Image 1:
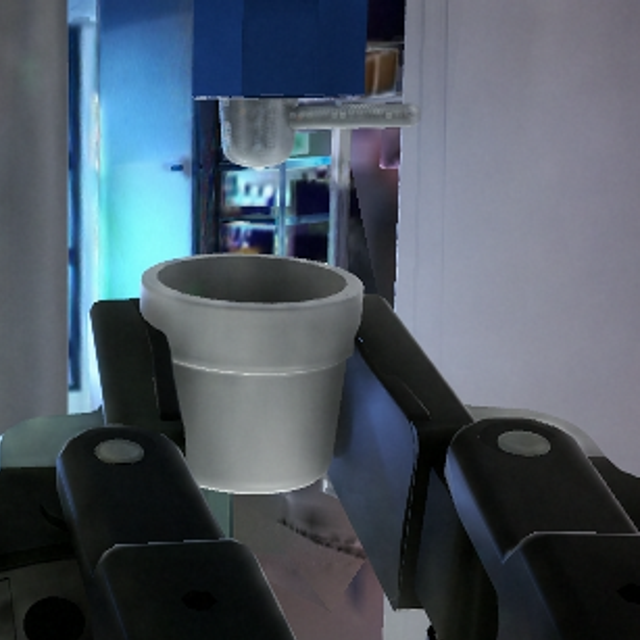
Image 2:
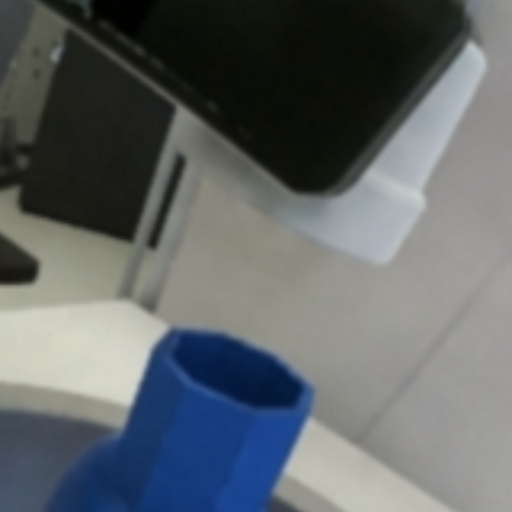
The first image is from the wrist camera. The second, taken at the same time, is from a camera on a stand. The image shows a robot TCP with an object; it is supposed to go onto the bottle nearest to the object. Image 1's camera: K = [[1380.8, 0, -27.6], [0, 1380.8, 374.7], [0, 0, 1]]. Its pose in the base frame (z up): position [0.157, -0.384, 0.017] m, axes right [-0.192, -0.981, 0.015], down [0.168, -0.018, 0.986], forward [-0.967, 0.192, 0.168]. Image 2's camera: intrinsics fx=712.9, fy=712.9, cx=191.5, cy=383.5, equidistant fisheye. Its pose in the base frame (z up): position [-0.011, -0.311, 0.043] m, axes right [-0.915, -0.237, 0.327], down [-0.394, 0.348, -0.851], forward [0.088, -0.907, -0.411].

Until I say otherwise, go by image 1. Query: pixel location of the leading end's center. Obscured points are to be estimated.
(250, 278)
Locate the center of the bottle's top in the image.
(276, 98)
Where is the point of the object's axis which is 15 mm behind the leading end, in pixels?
(243, 399)
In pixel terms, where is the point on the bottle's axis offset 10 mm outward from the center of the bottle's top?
(274, 186)
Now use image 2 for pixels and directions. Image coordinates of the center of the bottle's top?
(237, 368)
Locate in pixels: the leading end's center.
(283, 196)
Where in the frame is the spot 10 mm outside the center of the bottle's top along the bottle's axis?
(269, 290)
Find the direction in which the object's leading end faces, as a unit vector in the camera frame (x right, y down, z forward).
[-0.45, 0.77, 0.45]
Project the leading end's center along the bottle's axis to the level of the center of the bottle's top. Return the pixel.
(215, 368)
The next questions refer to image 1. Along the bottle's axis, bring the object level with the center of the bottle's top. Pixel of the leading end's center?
(254, 98)
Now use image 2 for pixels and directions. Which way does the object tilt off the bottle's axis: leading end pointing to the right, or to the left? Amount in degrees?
Left, 9°
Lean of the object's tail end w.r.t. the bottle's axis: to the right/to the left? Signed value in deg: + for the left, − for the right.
-9
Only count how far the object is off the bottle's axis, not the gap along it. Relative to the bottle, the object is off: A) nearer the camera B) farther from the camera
A
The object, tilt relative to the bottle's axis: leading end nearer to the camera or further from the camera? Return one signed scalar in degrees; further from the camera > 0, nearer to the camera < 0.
3
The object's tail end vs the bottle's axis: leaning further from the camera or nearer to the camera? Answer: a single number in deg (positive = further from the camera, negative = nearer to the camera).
-3
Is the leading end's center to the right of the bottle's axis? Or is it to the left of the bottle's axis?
Left
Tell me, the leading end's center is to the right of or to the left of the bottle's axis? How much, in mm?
Left, 2.3 mm
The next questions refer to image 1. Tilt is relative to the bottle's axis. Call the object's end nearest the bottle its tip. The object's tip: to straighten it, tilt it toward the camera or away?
Away, by 9°.
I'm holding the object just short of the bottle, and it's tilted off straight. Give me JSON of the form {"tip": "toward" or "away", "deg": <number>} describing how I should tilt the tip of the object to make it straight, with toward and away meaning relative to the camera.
{"tip": "away", "deg": 9}
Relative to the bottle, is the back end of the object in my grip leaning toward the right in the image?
No
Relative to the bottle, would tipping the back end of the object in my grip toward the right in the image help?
Yes
